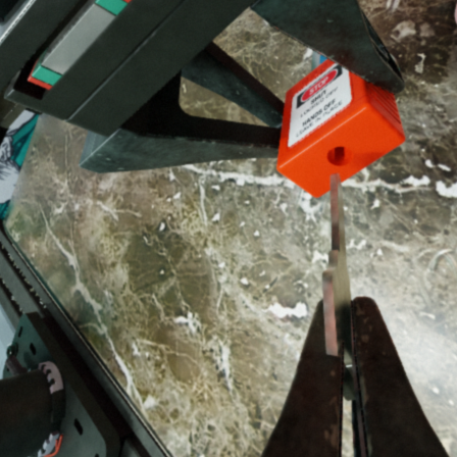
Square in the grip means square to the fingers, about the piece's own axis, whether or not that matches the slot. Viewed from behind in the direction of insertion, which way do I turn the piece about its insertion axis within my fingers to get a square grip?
Clockwise
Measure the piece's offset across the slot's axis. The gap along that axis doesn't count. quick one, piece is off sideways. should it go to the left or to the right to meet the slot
to the right
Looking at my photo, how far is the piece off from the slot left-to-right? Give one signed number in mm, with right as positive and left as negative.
-1.6 mm
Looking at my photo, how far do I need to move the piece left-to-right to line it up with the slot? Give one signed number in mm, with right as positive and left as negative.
+1.6 mm
